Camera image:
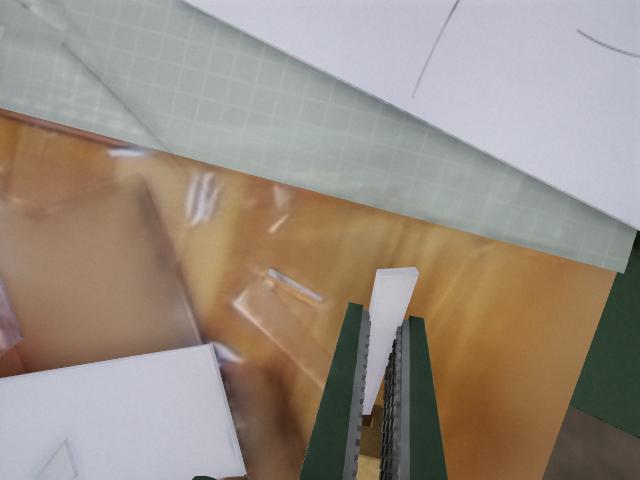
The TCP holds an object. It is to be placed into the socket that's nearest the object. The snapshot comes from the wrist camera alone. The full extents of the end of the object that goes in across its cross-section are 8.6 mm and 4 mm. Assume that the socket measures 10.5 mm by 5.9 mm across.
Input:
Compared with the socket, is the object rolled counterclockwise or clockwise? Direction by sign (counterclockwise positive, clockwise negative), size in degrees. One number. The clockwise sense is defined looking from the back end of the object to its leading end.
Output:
14
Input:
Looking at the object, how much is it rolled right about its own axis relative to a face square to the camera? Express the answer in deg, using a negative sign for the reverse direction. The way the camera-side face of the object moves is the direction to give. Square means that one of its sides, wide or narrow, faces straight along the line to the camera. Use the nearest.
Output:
20
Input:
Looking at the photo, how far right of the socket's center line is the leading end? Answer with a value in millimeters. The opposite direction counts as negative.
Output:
0.1
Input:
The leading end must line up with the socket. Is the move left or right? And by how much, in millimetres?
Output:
Left, 0.1 mm
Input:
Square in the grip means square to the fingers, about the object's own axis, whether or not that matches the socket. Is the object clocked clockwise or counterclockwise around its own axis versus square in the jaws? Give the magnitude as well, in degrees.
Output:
Counterclockwise, 14°
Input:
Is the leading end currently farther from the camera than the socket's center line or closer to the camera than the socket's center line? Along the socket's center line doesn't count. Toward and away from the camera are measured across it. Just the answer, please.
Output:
Farther
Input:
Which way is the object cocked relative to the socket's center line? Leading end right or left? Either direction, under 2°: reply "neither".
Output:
neither
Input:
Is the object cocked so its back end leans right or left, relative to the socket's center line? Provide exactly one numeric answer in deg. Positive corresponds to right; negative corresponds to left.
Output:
-1
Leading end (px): (359, 411)
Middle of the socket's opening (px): (357, 417)
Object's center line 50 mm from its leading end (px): (392, 286)
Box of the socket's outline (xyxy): [341, 408, 373, 427]
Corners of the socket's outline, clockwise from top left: (343, 408), (373, 414), (372, 427), (341, 420)
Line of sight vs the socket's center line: 47°
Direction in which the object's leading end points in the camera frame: [-0.16, 0.88, 0.44]
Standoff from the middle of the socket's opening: 0.8 mm
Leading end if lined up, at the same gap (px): (358, 416)
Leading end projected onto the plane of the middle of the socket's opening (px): (359, 412)
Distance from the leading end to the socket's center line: 2.5 mm
